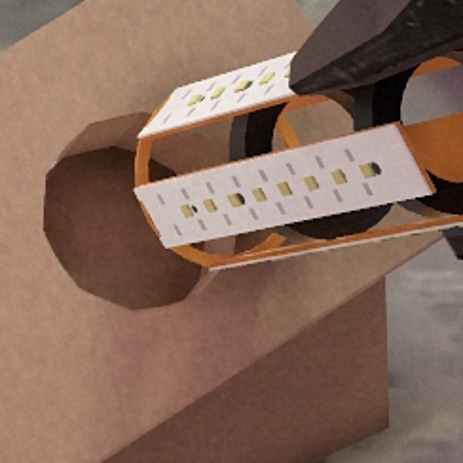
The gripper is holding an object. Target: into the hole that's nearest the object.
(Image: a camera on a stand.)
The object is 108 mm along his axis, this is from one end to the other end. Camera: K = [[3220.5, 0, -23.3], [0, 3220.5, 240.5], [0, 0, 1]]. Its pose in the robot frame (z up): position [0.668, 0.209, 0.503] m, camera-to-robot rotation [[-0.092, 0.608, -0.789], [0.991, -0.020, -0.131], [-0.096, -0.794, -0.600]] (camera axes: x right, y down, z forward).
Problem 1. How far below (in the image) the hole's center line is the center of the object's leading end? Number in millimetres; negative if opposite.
-6.4

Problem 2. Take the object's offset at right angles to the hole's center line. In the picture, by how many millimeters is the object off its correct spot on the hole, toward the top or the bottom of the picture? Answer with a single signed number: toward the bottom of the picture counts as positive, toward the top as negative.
-6.4 mm

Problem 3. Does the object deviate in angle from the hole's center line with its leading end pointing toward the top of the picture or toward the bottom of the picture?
up

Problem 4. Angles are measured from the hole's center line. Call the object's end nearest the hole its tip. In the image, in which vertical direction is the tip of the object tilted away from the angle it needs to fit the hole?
Up

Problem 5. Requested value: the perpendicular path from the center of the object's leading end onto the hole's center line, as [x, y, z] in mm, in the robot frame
[7.4, -14.6, -1.5]

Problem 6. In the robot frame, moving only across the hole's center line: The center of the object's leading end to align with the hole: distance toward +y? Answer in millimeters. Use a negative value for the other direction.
-14.6

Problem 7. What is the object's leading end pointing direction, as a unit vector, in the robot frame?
[-0.64, -0.50, -0.59]

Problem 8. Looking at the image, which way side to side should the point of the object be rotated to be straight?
Right

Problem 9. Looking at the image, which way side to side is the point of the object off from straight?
Left
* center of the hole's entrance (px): (141, 210)
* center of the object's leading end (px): (219, 175)
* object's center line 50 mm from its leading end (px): (334, 147)
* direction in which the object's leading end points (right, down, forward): [-0.38, 0.09, 0.92]
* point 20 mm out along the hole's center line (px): (158, 192)

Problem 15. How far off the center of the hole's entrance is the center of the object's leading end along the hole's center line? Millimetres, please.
Can't tell exactly when looking along the axis: roughly 0 to 37 mm. A look from the side would settle it.
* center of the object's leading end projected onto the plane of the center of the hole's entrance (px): (211, 182)
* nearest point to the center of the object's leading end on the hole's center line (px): (147, 203)
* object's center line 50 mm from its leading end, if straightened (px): (271, 125)
